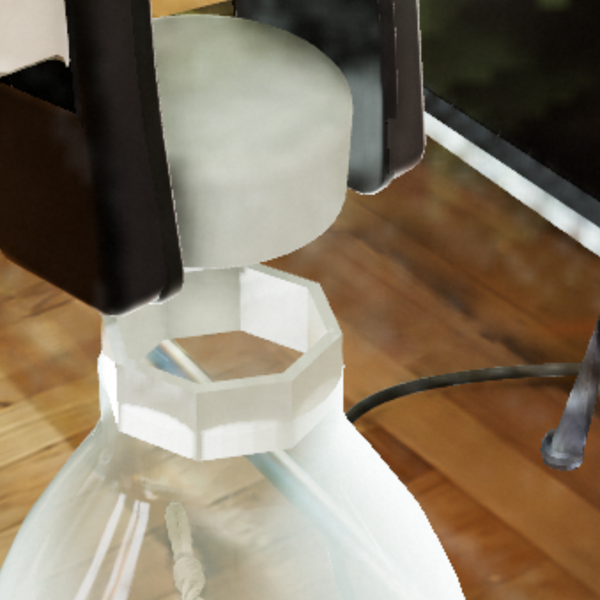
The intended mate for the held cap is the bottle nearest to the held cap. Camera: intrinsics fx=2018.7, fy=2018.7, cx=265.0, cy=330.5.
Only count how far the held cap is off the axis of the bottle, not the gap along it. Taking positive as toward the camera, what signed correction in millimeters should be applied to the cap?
+9.4 mm

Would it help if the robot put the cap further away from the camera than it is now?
No

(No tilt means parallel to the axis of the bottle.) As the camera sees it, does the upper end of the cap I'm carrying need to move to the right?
No

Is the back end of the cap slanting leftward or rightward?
It slants rightward.

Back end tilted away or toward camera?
toward

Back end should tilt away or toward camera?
away

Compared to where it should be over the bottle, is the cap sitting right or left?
left

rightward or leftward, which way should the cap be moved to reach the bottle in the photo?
rightward

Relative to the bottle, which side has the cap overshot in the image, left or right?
Left
